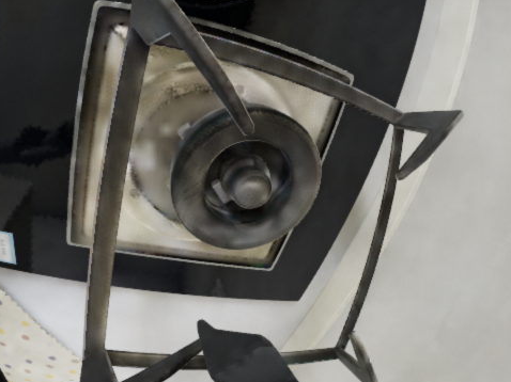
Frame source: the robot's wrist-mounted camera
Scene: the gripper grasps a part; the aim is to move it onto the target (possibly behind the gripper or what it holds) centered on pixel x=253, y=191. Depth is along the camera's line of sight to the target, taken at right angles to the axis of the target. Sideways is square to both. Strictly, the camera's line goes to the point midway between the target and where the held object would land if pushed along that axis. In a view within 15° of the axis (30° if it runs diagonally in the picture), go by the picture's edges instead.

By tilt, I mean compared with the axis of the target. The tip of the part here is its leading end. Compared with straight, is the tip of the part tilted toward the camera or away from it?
The tip is tilted 13° away from the camera.

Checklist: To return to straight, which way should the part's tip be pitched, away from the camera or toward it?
The tip should be pitched 13° toward the camera.

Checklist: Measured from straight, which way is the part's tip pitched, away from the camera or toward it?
The tip is pitched 13° away from the camera.

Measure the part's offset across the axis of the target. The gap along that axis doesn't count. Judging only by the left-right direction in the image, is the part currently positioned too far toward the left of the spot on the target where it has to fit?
Yes

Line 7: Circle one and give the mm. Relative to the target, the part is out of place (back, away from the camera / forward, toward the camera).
Back, away from the camera, 2.7 mm

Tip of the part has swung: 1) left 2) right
1

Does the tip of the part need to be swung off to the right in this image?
Yes.

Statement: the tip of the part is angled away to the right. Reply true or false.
false
